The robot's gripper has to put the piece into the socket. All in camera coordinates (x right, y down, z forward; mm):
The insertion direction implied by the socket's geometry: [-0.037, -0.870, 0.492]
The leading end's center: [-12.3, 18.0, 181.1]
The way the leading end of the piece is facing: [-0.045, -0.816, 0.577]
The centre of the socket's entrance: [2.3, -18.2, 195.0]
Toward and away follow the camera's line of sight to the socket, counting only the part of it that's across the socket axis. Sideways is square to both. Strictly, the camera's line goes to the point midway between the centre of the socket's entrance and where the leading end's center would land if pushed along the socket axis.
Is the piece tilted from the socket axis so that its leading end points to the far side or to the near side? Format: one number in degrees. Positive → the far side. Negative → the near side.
6
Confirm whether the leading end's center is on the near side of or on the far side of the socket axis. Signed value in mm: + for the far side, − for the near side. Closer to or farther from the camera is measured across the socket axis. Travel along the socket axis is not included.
6
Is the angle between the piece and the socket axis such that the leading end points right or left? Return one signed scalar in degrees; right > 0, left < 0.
0
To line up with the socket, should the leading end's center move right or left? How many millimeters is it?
right, 16 mm
